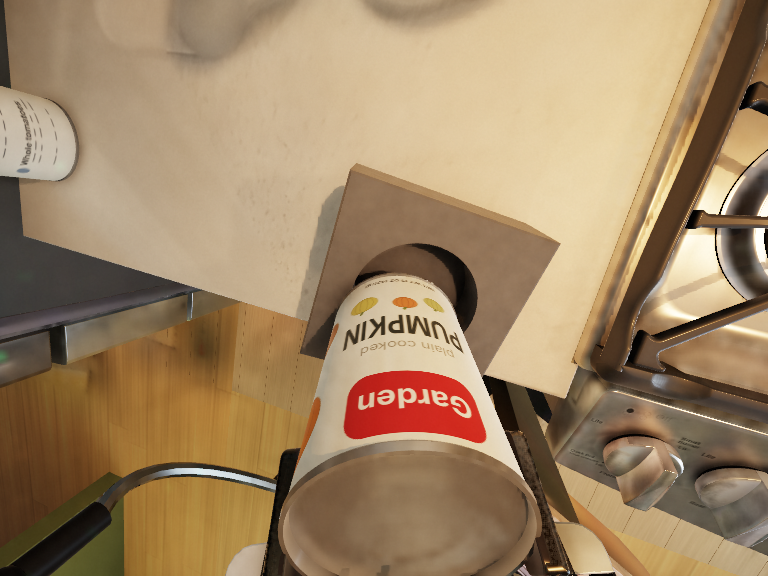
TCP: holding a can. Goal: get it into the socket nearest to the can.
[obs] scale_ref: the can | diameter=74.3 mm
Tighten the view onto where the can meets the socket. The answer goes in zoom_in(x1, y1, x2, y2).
zoom_in(240, 126, 690, 576)
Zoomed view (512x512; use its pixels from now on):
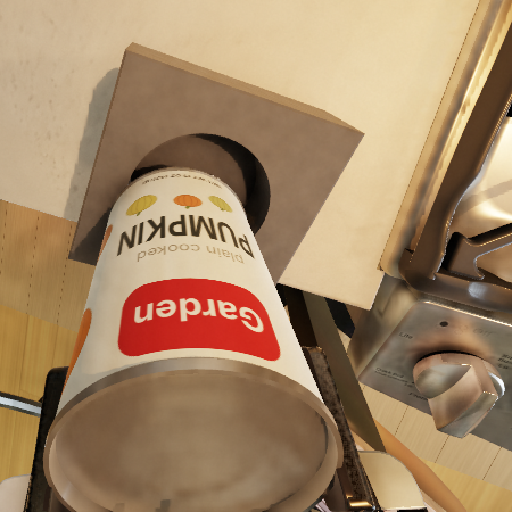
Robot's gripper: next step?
Shift the can 13.0 mm right and 13.8 mm towards the camera. Then guide it straight in.
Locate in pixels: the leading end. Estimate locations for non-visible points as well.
(176,231)
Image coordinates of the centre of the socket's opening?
(197,203)
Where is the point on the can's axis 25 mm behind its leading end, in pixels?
(178,259)
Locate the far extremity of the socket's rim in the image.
(204,261)
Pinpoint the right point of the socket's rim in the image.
(270,193)
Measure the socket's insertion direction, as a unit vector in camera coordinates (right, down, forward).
[-0.01, -0.42, 0.91]
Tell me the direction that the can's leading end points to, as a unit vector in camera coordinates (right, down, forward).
[0.00, -0.42, 0.91]
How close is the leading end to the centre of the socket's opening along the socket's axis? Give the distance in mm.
2.9 mm
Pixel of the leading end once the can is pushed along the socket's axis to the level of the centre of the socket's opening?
(176,228)
